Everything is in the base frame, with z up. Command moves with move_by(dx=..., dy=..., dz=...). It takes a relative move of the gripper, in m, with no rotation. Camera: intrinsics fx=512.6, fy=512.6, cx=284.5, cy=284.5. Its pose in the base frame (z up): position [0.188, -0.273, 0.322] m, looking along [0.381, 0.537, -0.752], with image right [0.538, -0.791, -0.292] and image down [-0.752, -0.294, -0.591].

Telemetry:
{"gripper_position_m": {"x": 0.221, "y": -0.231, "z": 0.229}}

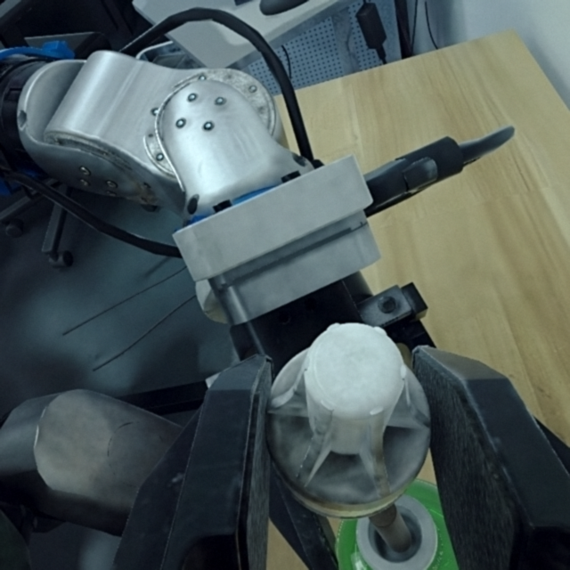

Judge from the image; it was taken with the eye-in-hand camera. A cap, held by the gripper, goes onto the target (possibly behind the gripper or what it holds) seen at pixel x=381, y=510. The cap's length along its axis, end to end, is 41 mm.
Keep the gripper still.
move_by(dx=0.000, dy=0.000, dz=0.000)
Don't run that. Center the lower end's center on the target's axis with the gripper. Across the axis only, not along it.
move_by(dx=-0.003, dy=-0.004, dz=0.000)
